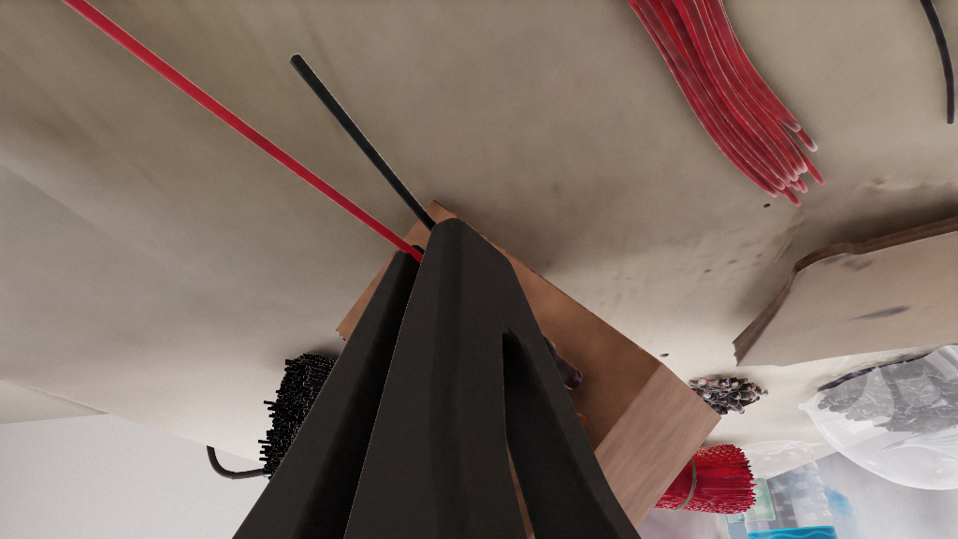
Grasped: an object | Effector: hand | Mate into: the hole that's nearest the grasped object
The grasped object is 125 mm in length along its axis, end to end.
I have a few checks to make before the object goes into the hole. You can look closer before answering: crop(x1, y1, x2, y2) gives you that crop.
crop(500, 310, 680, 490)
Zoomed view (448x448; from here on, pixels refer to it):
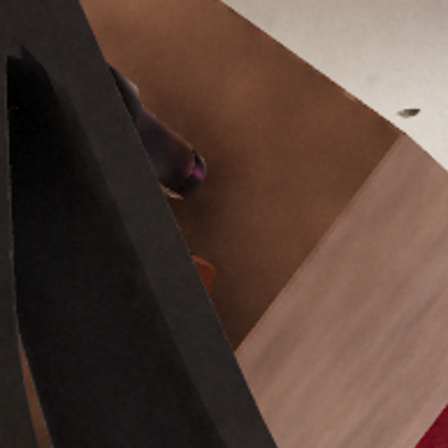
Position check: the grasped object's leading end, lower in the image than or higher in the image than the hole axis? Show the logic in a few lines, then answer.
Leading end at (187, 177), hole at (169, 290)
Gap along the axis ≈ 1.5 mm
Pushed straight in, it lands at (195, 182)
Its miss has a component of 108.9 px up in the image
Scale that way ≈ 14.12 px/mm
Offset = 108.9 / 14.12 = 7.7 mm
=> higher
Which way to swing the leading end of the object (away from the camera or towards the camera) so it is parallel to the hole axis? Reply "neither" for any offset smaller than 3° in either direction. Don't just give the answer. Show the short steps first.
Leading end at (187, 177)
10 mm back along its center line: (117, 121)
If it were straight, that would be at (131, 145)
The difference has a component of 24.1 px away from the camera
At about 13.53 px/mm, that's 24.1 / 13.53 = 1.8 mm
Its back end leans asin(1.8 / 10) = 10° that way, so its leading end points towards the camera
=> away
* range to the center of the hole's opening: 11.2 cm
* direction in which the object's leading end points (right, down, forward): [0.57, 0.50, 0.65]
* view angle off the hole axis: 24°
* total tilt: 12°
